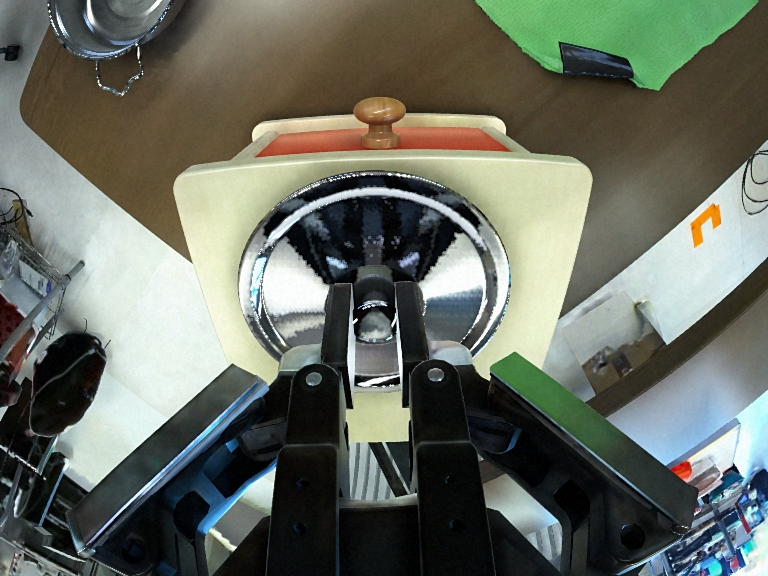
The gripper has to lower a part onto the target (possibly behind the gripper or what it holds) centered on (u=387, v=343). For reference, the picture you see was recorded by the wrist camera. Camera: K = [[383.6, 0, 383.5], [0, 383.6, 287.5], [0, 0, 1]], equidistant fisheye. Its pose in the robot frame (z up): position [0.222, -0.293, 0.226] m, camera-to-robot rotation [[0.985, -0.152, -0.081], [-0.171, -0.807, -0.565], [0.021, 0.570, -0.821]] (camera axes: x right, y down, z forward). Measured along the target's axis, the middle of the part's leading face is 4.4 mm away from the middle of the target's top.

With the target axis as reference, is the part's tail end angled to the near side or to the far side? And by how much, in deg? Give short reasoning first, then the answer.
Leading end at x=366, y=296
10 mm back along its center line: x=366, y=314
If it were straight, that would be at x=366, y=313
The difference has a component of 0.6 px to the far side
At about 2.32 px/mm, that's 0.6 / 2.32 = 0.3 mm
Its tail end leans asin(0.3 / 10) = 2° that way, so its leading end points to the near side
Answer: Far side, 2 degrees

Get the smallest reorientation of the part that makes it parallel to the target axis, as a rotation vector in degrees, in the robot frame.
[-2, -1, 0]

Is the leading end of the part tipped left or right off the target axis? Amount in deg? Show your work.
Leading end at x=366, y=296
10 mm back along its center line: x=366, y=314
If it were straight, that would be at x=366, y=313
The difference has a component of 0.5 px right
At about 2.97 px/mm, that's 0.5 / 2.97 = 0.2 mm
Its tail end leans asin(0.2 / 10) = 1° that way, so its leading end points left
Answer: Left, 1 degree

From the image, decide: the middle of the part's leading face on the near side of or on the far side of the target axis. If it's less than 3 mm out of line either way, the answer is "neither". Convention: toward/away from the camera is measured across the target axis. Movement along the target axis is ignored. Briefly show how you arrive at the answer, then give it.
Leading end at x=366, y=296, target at x=387, y=343
Gap along the axis ≈ 4.4 mm
Pushed straight on, it lands at x=367, y=288
Its miss has a component of 55.0 px to the near side
Scale that way ≈ 2.0 px/mm
Offset = 55.0 / 2.0 = 27.5 mm
Answer: Near side

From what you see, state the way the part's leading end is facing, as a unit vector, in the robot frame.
[-0.01, 0.03, -1.00]

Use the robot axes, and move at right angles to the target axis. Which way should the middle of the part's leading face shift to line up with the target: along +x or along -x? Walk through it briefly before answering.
Move right ≈ 7.7 mm, along [0.99, -0.17, 0.00]
Move to the far side ≈ 27.6 mm, along [-0.17, -0.99, 0.00]
x: 7.7 × 0.99 + 27.6 × -0.17 = 2.9 mm
Answer: +x
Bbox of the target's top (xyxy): [166, 166, 598, 441]
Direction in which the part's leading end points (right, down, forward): [-0.04, -0.59, 0.81]
